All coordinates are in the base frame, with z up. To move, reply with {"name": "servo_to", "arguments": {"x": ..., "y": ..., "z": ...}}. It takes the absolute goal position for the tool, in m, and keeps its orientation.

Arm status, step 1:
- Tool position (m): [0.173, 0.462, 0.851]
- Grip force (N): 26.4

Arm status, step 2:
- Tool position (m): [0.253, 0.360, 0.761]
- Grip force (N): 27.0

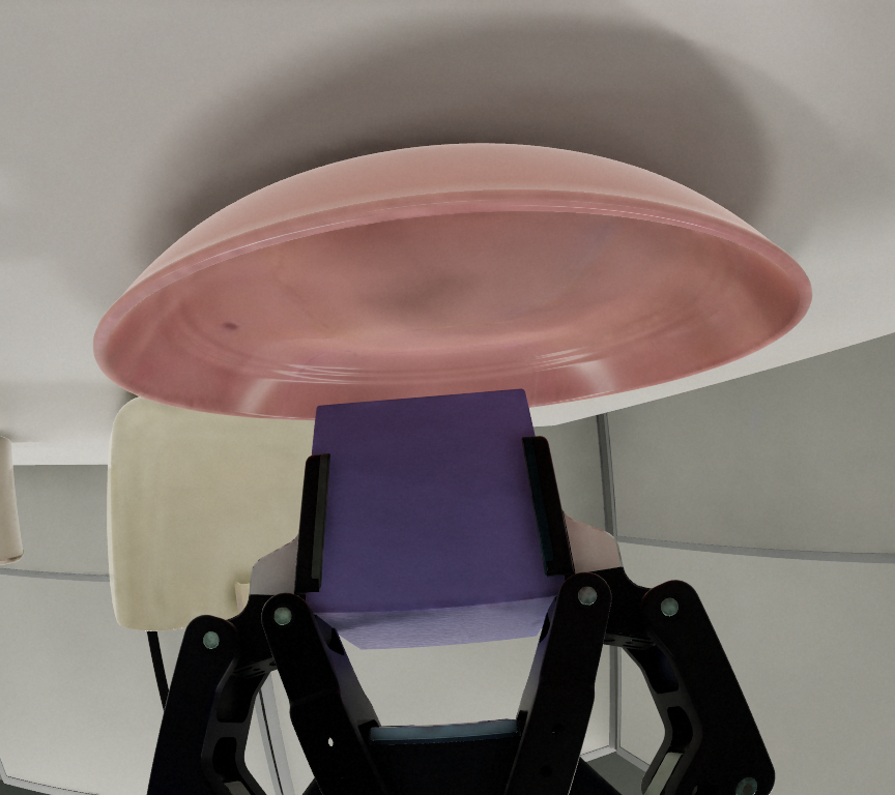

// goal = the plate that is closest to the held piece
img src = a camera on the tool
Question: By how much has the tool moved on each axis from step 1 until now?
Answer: [0.080, -0.102, -0.090]
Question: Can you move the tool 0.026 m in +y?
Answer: {"name": "servo_to", "arguments": {"x": 0.253, "y": 0.386, "z": 0.761}}
